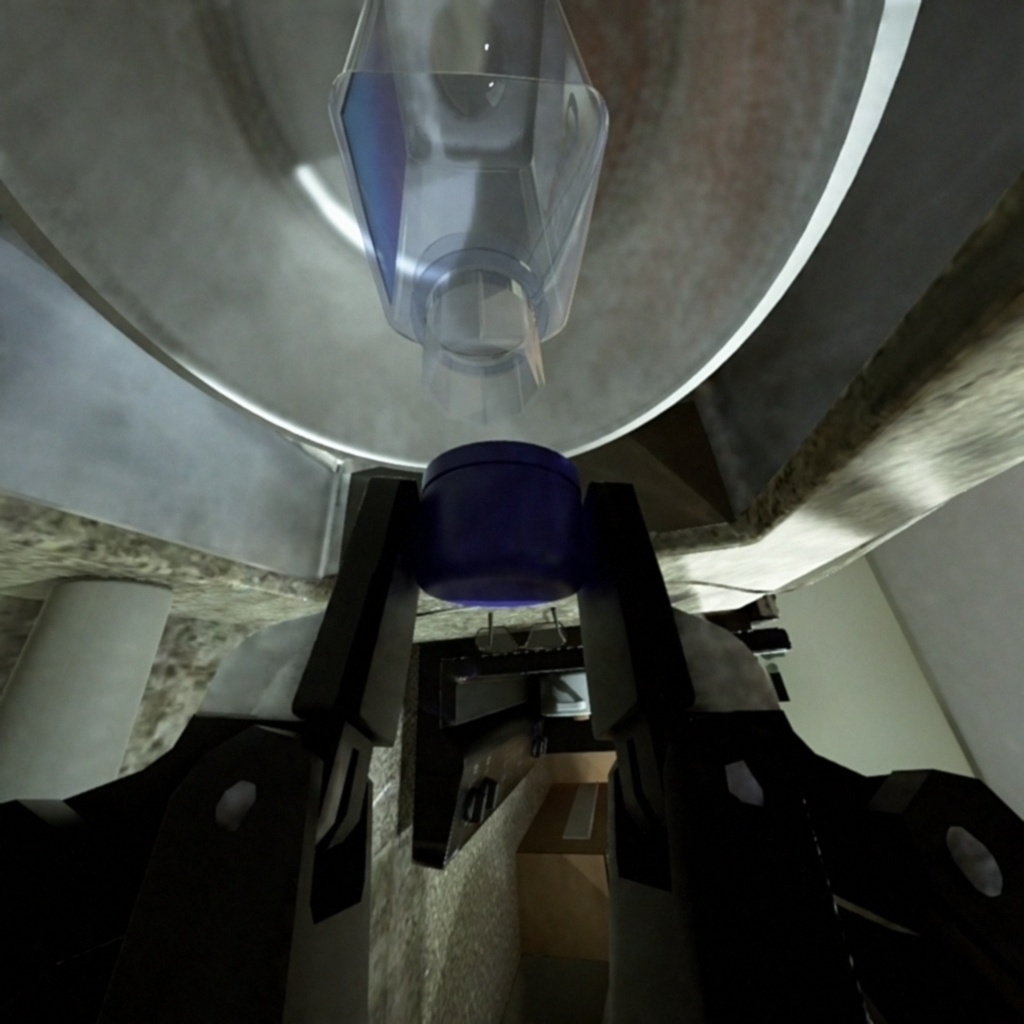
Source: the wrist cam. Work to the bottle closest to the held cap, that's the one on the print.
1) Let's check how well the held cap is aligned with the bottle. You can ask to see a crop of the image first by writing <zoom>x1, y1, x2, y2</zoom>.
<zoom>360, 240, 750, 630</zoom>
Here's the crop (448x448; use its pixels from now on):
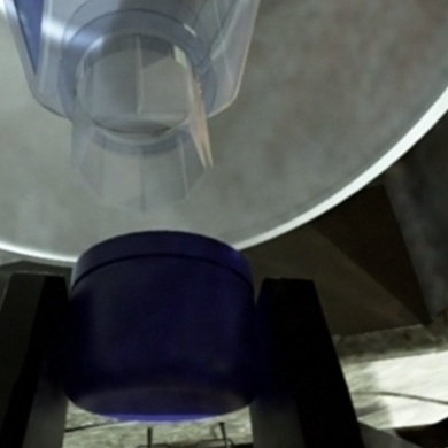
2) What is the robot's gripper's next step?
Tilt the held cap's rear end 3° right, pivoting on its leading end. Shift the held cap 2.4 mm left and 6.3 mm towards the camera. Then push it straight on.
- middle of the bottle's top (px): (142,170)
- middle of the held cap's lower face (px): (162,283)
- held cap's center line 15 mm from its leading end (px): (162,364)
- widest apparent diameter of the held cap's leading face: 180 px
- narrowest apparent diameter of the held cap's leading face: 90 px
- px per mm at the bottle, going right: 5.4
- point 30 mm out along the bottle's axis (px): (150,318)
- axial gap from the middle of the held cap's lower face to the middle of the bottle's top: 20.7 mm
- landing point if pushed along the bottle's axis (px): (156,192)
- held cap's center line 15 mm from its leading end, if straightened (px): (168,364)
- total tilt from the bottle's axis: 3°
